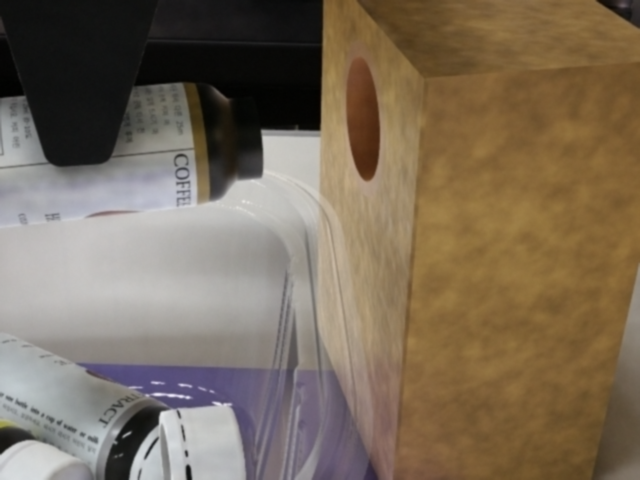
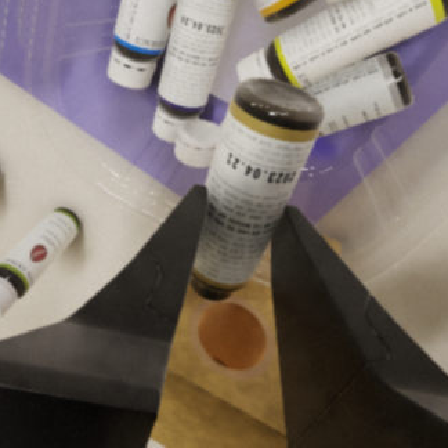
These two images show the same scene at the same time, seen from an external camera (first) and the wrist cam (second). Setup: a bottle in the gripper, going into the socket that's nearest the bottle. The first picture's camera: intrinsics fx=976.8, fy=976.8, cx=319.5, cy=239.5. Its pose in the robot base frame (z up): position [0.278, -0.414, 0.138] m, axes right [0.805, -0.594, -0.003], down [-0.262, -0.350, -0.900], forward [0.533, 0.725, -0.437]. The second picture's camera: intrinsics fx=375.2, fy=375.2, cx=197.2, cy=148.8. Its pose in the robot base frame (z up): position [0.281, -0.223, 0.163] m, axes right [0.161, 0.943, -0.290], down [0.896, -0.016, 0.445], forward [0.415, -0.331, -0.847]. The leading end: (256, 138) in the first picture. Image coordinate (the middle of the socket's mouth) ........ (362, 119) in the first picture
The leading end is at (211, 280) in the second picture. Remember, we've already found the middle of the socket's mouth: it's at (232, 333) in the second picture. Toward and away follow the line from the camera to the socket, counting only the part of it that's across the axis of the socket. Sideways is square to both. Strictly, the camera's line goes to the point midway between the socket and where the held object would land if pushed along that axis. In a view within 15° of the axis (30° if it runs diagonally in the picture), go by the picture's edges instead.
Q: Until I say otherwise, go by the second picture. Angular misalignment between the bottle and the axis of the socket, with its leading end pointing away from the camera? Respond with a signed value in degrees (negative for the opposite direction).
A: -1

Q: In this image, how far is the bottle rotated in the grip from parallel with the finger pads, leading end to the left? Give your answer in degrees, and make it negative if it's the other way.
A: 1

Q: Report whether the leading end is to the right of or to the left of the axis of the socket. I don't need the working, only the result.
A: left

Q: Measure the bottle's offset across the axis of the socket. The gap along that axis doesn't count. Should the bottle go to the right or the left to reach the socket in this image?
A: The right
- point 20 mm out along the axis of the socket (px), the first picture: (270, 126)
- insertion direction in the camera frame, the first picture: [0.97, -0.10, 0.21]
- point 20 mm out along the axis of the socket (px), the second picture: (247, 300)
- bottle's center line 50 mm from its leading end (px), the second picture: (257, 159)
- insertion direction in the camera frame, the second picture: [-0.22, 0.83, 0.51]
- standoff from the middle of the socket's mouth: 25.4 mm
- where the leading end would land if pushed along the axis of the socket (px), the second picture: (195, 325)
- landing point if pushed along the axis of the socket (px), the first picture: (381, 127)

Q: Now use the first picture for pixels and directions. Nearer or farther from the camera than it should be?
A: nearer

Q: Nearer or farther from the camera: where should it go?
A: farther
